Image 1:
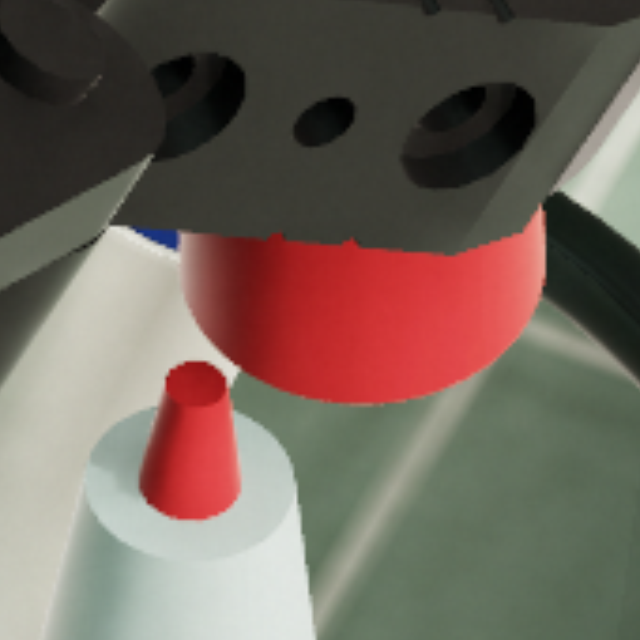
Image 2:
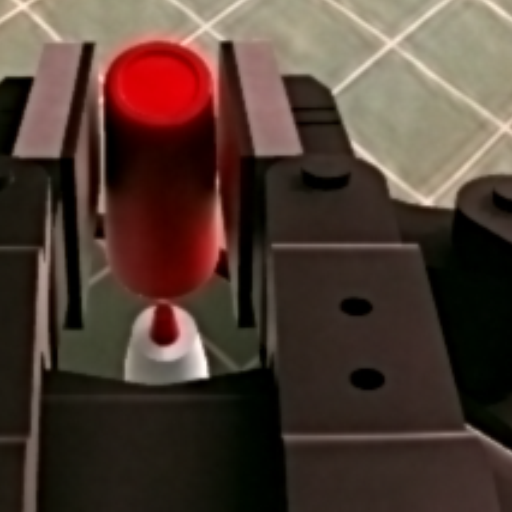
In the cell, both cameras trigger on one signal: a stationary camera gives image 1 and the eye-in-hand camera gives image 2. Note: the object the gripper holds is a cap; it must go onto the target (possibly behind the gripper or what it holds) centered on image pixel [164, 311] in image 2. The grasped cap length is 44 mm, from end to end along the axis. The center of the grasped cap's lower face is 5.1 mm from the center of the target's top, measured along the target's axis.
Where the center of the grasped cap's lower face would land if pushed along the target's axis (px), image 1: (355, 337)
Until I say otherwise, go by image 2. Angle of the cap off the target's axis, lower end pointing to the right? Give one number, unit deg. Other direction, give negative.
0
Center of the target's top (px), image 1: (196, 384)
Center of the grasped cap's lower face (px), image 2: (162, 248)
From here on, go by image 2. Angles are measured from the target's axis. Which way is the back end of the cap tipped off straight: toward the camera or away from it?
The back end is tipped toward the camera.
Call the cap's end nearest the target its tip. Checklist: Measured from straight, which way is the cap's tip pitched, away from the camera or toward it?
The tip is pitched 4° away from the camera.
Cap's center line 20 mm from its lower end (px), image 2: (160, 183)
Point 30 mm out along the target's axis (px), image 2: (160, 204)
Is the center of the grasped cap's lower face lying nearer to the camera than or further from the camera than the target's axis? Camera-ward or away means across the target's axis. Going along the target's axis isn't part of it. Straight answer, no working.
Further
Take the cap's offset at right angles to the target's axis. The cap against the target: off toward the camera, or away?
away
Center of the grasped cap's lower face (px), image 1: (361, 265)
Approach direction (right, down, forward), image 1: [-0.03, 0.66, 0.75]
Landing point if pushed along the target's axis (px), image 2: (162, 265)
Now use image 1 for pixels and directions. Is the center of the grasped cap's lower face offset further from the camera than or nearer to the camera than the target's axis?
Further
